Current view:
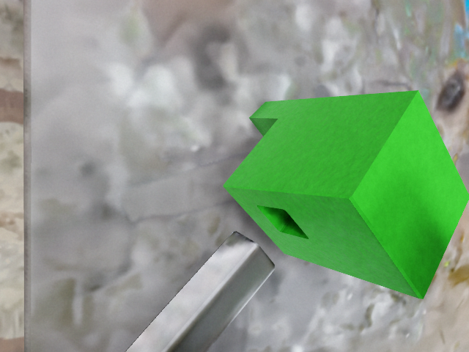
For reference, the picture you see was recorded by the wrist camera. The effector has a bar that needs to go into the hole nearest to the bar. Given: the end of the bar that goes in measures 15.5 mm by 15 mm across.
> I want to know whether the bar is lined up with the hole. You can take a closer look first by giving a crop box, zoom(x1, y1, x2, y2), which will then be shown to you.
zoom(100, 120, 310, 330)
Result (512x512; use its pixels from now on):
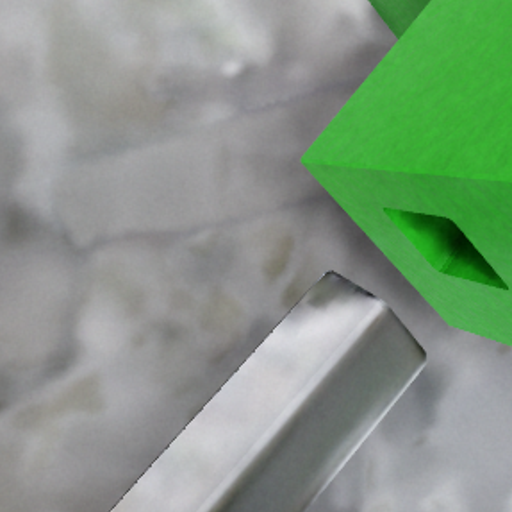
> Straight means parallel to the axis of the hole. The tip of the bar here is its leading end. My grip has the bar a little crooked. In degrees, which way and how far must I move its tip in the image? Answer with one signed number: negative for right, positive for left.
5.3°
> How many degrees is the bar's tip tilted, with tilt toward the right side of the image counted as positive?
5.3°
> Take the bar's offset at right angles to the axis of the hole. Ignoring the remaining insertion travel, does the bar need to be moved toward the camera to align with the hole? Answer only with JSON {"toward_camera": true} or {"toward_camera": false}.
{"toward_camera": true}
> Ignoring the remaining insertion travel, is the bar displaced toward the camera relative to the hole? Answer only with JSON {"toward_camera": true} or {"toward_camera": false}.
{"toward_camera": false}
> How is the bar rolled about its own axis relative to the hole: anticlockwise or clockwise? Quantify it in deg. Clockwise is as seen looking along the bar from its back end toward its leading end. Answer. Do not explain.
clockwise, 7.5°
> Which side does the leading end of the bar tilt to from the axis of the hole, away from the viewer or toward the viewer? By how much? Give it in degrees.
toward, 3.9°
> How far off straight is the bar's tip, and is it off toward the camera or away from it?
3.9°, toward the camera
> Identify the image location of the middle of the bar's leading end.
(379, 311)
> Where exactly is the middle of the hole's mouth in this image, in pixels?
(443, 247)
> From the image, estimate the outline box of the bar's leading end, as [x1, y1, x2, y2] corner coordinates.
[327, 264, 433, 360]
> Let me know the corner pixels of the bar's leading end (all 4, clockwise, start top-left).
(327, 264), (385, 300), (433, 360), (374, 320)
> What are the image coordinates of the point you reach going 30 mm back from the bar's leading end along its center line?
(240, 471)
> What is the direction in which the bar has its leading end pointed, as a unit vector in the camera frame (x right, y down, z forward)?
[0.67, -0.69, 0.27]
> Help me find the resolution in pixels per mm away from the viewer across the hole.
2.2
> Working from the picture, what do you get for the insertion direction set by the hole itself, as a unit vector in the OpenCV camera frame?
[0.59, -0.72, 0.35]
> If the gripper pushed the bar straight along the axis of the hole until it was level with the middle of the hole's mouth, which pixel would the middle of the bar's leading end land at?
(429, 241)
